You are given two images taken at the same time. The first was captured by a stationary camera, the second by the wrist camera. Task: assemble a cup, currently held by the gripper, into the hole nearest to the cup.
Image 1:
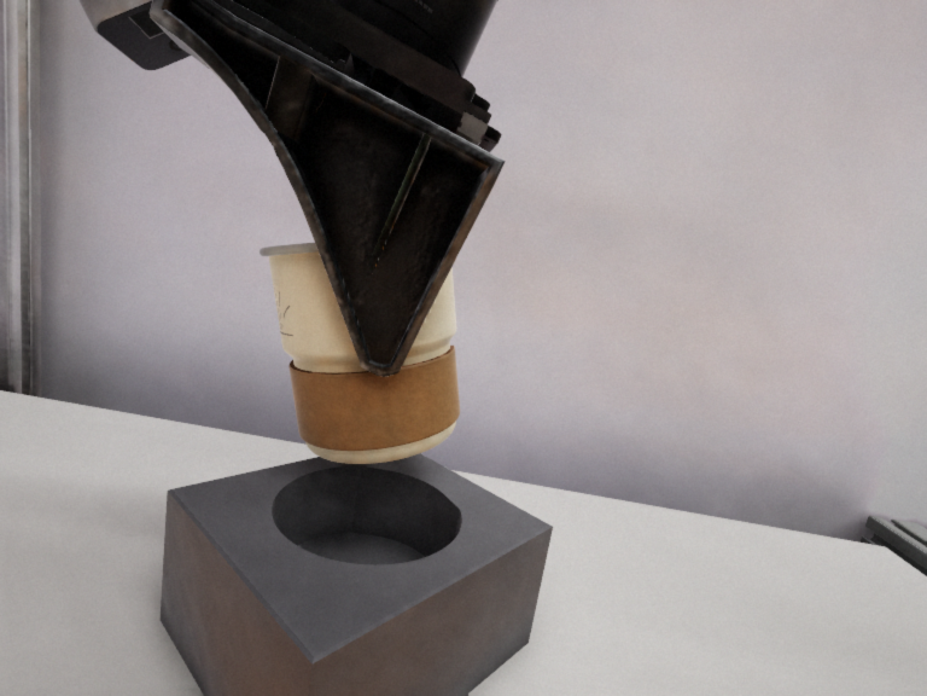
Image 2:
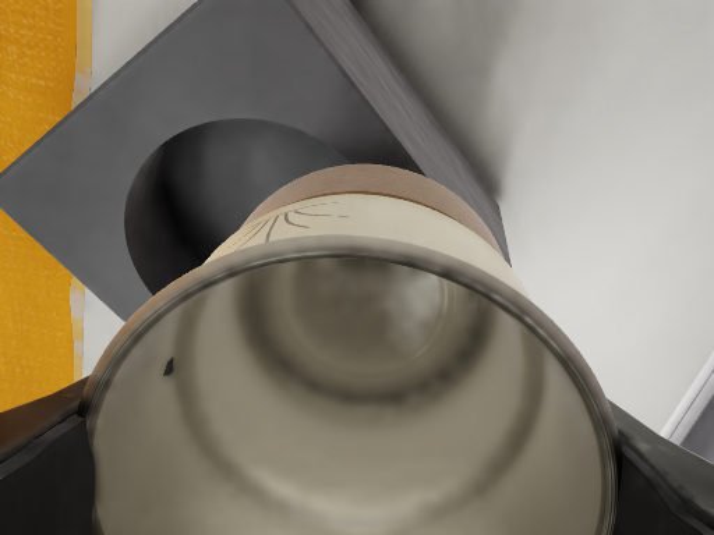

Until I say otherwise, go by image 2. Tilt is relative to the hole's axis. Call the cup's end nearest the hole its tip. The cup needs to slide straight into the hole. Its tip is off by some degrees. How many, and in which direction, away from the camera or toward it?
13.2 degrees, away from the camera.

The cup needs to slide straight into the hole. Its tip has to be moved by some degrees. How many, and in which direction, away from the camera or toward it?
13.2 degrees, toward the camera.

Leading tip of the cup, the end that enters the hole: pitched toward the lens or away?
Away

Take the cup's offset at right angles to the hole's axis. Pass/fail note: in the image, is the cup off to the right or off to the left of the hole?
Off to the right
